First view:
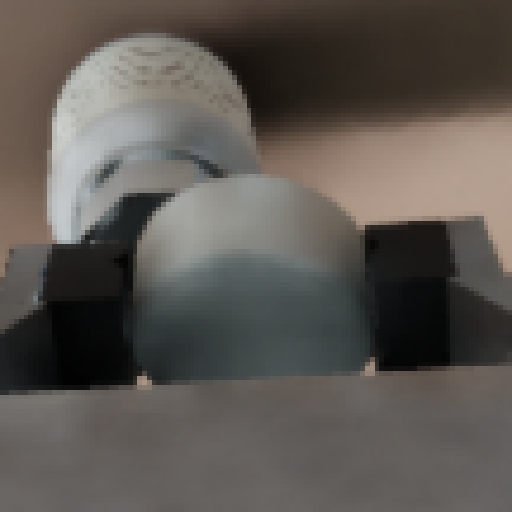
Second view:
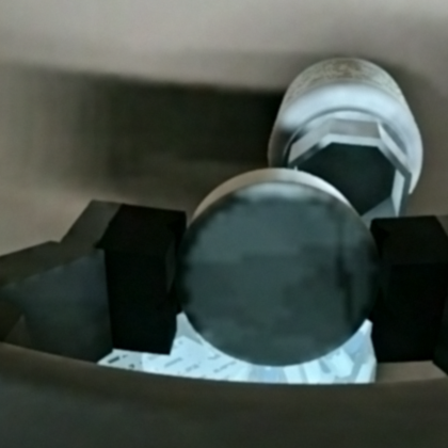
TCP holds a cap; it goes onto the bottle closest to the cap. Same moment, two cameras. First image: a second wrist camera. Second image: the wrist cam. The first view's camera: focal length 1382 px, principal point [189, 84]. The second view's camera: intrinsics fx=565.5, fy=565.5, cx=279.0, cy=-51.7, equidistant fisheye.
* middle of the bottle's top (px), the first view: [163, 265]
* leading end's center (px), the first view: [252, 262]
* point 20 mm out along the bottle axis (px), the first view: [169, 342]
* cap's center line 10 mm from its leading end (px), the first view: [251, 318]
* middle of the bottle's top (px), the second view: [347, 193]
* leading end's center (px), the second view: [275, 253]
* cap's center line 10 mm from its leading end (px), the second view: [277, 272]
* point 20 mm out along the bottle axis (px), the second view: [349, 246]
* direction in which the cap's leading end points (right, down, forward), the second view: [-0.04, 0.24, 0.97]
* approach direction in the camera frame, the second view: [0.09, 0.01, 1.00]
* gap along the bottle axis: 13.1 mm
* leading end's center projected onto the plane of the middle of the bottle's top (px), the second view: [282, 219]
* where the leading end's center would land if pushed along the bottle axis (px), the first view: [242, 217]
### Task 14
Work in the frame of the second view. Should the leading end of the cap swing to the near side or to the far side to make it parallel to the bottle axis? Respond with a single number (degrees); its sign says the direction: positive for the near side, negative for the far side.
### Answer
13.9
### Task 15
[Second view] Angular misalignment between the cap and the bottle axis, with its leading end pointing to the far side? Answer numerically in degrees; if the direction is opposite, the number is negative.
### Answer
13.9
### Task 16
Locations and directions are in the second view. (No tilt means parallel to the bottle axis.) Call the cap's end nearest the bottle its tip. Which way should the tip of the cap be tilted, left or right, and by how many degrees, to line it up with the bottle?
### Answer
Right, 6.9 degrees
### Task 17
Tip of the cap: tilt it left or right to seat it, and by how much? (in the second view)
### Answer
Right by 6.9°
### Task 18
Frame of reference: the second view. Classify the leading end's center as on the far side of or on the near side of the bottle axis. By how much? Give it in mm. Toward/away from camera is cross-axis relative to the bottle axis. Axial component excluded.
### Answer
6.4 mm to the far side
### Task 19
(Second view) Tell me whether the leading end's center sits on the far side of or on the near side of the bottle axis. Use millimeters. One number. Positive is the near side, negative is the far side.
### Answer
-6.4
